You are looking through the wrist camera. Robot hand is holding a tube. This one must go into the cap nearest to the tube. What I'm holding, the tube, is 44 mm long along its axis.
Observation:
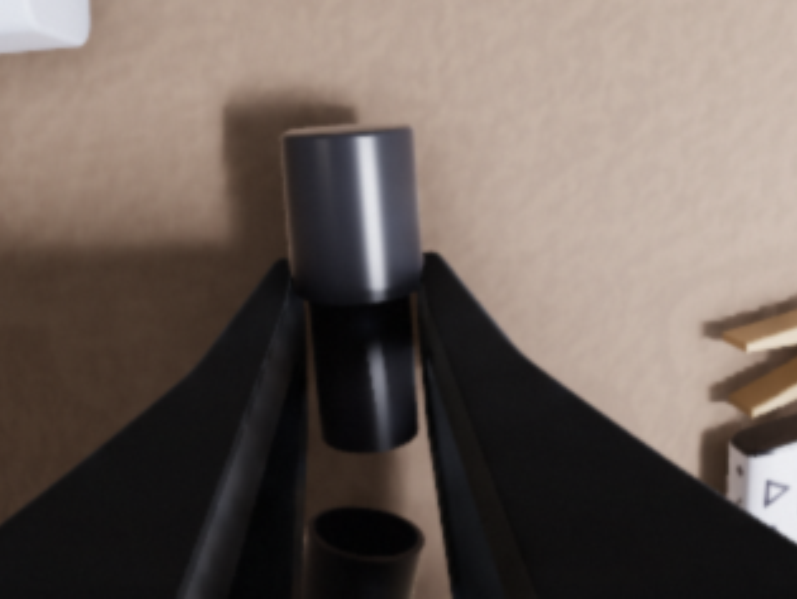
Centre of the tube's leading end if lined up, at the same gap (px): (384,427)
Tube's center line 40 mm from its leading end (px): (348,155)
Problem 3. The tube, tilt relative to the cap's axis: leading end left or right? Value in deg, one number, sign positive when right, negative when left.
12
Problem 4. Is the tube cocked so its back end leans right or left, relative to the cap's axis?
Left
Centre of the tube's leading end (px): (369,431)
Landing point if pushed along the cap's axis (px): (351,537)
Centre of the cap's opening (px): (366,531)
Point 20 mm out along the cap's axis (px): (386,415)
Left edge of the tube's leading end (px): (321,432)
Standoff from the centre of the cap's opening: 18.1 mm
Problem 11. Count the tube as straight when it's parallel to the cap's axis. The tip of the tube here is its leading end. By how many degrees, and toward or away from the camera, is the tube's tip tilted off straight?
5 degrees, away from the camera.
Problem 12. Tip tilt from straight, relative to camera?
5° away from the camera.
